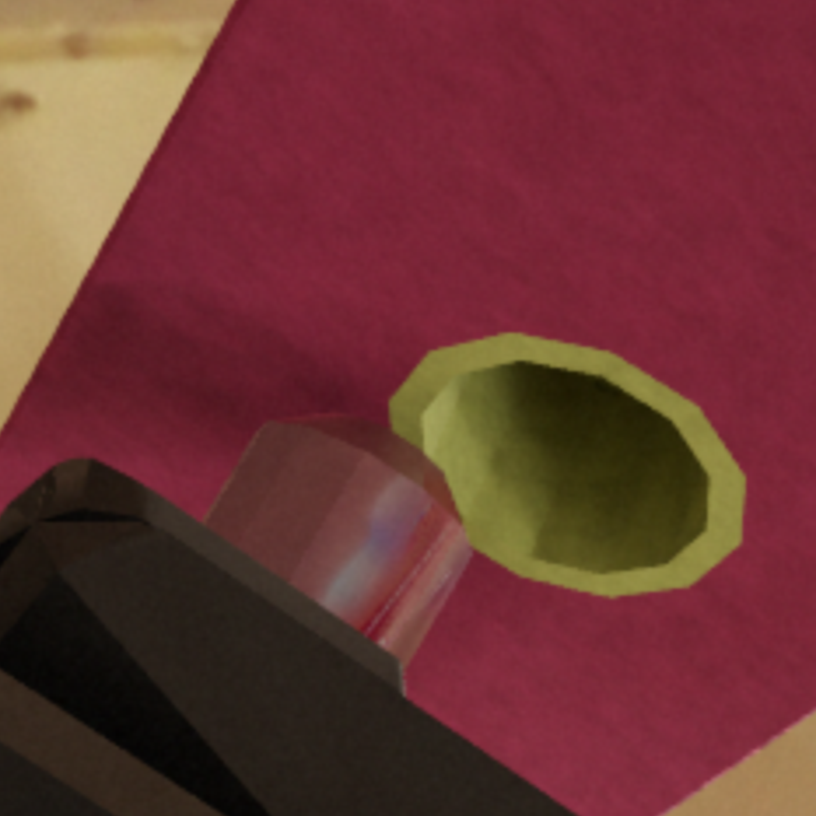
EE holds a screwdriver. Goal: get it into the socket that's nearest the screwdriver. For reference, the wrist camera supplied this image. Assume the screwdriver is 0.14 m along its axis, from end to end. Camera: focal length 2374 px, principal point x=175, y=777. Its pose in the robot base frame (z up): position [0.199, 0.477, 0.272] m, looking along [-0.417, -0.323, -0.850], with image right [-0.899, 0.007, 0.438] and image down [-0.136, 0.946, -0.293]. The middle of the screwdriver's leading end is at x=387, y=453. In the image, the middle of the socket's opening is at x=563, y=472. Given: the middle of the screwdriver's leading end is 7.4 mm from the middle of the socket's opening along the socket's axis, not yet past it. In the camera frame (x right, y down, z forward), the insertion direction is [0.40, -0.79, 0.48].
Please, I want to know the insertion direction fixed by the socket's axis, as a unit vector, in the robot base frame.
[-0.45, -0.89, 0.00]

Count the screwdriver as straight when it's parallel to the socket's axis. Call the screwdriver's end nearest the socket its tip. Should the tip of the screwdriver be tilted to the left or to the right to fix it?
The tip should be tilted to the left.

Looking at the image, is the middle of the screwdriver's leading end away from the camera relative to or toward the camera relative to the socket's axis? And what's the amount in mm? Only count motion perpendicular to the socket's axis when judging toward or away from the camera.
toward, 1.9 mm

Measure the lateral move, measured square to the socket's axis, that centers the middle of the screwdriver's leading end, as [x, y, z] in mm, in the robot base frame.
[-12.5, 6.2, 2.7]

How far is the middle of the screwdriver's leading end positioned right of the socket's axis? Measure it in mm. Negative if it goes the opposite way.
-14.1

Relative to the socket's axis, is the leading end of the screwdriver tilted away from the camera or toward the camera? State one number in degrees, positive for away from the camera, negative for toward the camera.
-20

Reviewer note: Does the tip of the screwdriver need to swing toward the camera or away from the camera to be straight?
The tip needs to swing 20° away from the camera.

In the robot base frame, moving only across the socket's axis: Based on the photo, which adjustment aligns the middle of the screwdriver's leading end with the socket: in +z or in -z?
+z

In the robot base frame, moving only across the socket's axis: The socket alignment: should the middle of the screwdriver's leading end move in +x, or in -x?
-x
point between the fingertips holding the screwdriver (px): x=213, y=749
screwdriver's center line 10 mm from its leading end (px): x=327, y=553
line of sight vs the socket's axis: 51°
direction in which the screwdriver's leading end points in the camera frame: [0.51, -0.85, 0.15]
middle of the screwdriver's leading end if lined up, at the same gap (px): x=534, y=536
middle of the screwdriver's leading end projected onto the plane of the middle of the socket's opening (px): x=418, y=390
